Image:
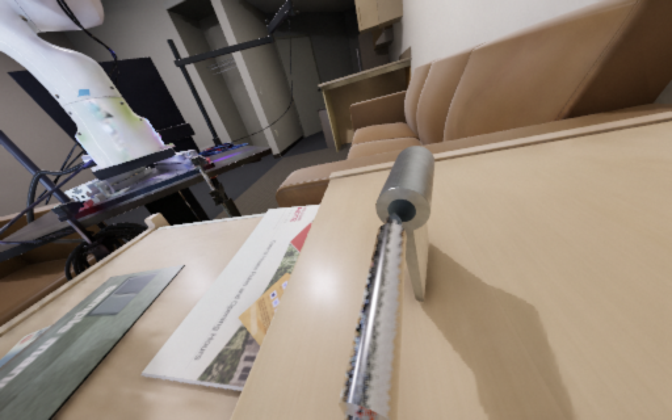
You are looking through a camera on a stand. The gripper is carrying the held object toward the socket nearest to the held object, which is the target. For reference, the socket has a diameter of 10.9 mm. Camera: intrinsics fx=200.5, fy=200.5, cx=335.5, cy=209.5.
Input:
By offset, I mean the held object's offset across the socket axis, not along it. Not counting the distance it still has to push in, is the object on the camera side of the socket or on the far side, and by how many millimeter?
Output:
On the camera side, 1.1 mm.
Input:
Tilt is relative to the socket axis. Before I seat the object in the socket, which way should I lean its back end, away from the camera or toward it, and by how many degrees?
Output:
Away from the camera, by 3 degrees.
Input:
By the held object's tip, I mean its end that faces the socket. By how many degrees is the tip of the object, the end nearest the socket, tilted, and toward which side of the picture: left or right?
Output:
5° to the left
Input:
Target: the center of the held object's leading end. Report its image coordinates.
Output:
(394, 214)
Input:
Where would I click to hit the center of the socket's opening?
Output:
(401, 210)
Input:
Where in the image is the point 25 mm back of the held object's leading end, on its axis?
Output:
(387, 263)
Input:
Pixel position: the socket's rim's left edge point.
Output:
(387, 207)
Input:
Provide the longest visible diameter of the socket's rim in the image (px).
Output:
29 px
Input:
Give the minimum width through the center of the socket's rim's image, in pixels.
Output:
22 px
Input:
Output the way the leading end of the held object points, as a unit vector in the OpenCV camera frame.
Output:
[0.31, -0.54, 0.78]
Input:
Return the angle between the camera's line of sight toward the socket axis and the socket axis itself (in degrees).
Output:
35 deg
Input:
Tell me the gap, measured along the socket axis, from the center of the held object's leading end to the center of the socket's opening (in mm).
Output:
4.9 mm
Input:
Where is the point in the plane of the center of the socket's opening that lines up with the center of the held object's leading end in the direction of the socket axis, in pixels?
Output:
(396, 207)
